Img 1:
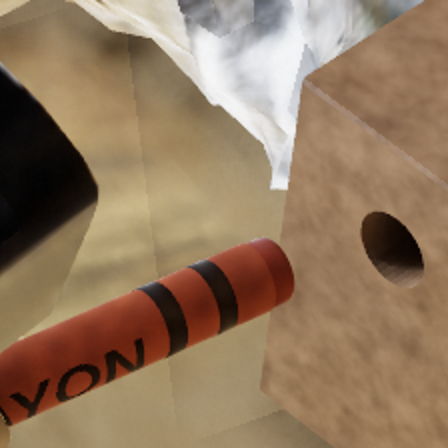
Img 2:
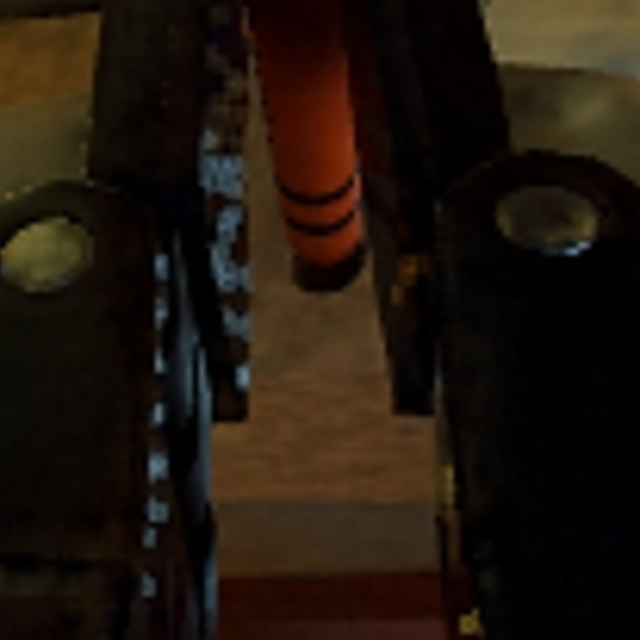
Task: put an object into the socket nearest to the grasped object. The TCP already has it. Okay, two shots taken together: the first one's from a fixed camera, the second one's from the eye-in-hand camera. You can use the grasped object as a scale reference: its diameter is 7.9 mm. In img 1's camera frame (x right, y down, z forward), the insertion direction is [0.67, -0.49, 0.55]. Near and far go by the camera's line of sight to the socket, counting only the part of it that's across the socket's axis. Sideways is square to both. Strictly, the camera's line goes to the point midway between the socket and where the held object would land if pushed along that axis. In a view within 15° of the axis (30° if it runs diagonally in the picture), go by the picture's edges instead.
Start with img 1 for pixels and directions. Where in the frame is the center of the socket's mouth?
x=392, y=249

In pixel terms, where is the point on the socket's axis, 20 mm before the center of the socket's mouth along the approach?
x=264, y=335

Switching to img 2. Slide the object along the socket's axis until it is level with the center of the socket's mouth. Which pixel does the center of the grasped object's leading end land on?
x=354, y=288

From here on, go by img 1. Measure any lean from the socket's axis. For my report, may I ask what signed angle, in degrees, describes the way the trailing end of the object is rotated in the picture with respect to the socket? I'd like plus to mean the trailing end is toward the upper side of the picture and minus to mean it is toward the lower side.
+9°

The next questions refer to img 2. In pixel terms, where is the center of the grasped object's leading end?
x=323, y=232

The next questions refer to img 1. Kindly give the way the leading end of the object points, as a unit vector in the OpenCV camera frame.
[0.79, -0.39, 0.47]

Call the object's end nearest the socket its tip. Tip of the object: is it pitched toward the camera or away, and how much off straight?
Toward, 6°

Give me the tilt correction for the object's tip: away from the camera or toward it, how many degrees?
Away from the camera, 6°

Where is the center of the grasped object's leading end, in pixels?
x=277, y=268

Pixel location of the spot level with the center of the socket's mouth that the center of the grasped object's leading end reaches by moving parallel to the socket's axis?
x=372, y=204

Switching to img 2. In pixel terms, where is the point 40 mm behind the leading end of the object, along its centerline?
x=298, y=25

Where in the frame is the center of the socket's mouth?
x=324, y=255

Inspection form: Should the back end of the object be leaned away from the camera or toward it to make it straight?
The back end should be leaned 5° away from the camera.
